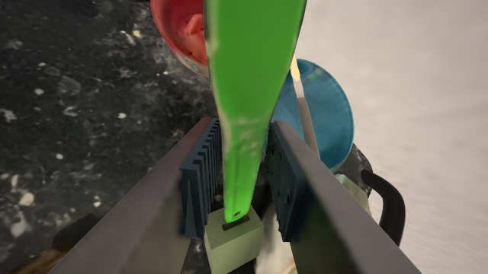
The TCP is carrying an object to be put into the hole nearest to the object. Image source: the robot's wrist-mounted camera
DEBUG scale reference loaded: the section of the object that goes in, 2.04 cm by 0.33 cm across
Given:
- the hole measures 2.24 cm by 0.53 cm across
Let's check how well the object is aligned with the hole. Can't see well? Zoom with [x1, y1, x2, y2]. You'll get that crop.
[160, 140, 280, 260]
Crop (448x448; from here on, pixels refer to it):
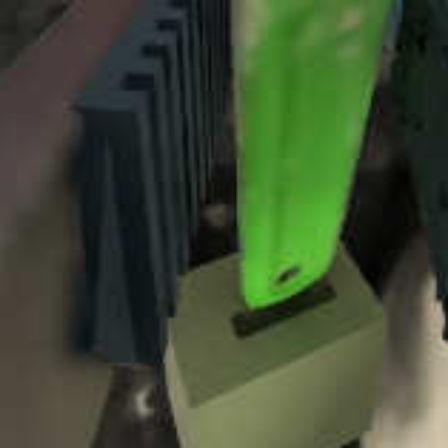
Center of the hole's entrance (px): (284, 307)
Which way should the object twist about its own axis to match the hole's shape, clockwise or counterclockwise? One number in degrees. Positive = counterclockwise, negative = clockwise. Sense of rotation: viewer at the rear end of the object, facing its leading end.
-2
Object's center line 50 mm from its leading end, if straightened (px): (295, 96)
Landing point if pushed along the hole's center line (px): (287, 298)
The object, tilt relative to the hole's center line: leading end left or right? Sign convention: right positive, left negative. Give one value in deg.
-2
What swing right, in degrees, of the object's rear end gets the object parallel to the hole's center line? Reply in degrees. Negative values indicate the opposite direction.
-2
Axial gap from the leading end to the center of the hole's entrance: 2.7 mm
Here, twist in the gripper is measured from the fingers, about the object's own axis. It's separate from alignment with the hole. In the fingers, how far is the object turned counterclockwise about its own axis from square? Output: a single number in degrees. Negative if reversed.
+29
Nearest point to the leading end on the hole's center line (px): (285, 298)
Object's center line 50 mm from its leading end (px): (302, 153)
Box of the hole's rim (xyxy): [229, 276, 338, 341]
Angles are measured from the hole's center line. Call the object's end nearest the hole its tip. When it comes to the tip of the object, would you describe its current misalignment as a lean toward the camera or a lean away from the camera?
Away
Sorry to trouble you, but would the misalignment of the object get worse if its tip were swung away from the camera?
Yes
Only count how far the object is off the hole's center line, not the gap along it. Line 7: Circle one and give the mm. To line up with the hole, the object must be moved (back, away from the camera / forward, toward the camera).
Forward, toward the camera, 2.0 mm
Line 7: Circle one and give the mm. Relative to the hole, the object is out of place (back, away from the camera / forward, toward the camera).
Back, away from the camera, 2.0 mm
